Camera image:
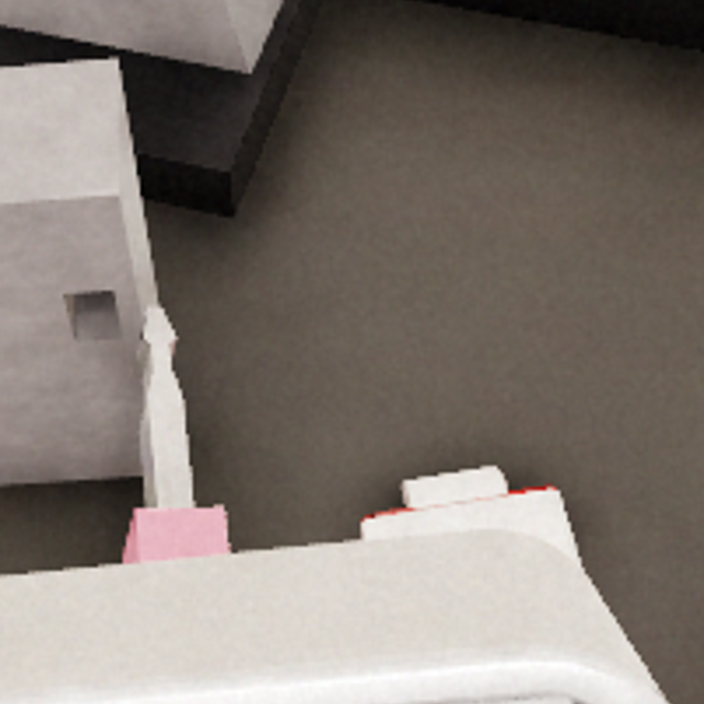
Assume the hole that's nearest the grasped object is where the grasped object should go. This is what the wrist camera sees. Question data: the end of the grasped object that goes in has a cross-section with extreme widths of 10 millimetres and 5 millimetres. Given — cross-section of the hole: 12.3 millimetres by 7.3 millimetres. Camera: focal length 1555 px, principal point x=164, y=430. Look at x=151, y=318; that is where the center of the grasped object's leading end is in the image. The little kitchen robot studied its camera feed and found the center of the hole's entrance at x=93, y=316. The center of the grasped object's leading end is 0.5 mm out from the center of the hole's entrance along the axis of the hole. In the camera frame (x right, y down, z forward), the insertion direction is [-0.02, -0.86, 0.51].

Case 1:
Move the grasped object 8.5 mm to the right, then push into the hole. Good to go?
No. That move goes the wrong way. Tilt the grasped object's rear end 3° to the left, pivoting on its leading end. Twist it 13° anticlockwise, as seen from its rear end. Move the grasped object 8.5 mm to the left. Then guide it straight in.
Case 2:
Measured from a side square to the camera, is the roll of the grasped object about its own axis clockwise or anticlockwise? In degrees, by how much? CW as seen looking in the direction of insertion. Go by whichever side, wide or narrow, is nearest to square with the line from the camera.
clockwise, 10°
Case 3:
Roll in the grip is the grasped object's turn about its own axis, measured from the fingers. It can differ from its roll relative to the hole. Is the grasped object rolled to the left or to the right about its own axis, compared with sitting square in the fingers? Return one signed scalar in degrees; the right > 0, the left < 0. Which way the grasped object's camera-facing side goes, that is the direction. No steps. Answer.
14
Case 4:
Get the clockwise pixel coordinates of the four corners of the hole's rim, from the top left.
x=62, y=293, x=113, y=290, x=123, y=338, x=75, y=341
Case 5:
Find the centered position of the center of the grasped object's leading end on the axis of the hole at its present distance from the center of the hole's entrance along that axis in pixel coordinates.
x=93, y=319
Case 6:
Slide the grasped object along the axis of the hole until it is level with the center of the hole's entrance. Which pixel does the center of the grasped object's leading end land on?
x=151, y=315
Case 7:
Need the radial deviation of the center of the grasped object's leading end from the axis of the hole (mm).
8.5 mm
